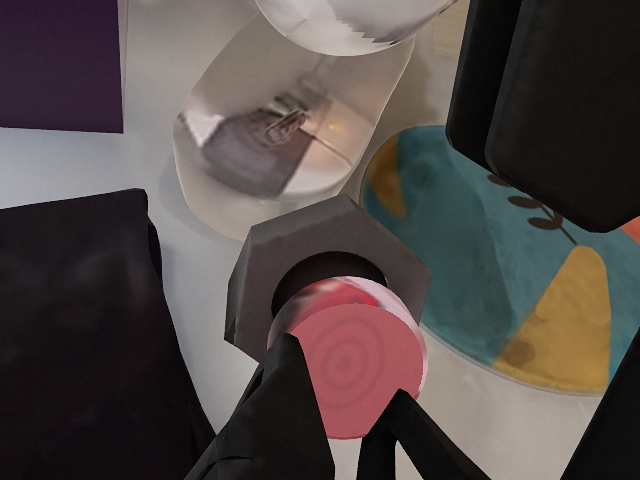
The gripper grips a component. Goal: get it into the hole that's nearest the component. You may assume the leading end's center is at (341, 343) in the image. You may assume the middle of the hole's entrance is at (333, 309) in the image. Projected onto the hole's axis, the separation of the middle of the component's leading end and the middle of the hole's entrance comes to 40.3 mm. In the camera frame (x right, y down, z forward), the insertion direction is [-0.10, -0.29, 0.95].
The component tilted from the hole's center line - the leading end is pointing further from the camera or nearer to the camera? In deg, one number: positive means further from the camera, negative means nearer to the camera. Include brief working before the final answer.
If it were straight, the component would be seen about 28° from end-on
It's seen about 28° from end-on
Its rear end leans 28 - 28 = 0°
Answer: 0
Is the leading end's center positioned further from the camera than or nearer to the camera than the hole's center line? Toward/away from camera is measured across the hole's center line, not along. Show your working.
Leading end at (341, 343), hole at (333, 309)
Gap along the axis ≈ 40.3 mm
Pushed straight in, it lands at (327, 295)
Its miss has a component of 15.4 px nearer to the camera
Scale that way ≈ 2.39 px/mm
Offset = 15.4 / 2.39 = 6.4 mm
Answer: nearer
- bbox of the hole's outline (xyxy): [271, 251, 393, 365]
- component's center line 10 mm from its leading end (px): (346, 359)
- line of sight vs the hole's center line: 25°
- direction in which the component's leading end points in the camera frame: [-0.10, -0.29, 0.95]
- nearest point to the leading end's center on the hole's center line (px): (348, 360)
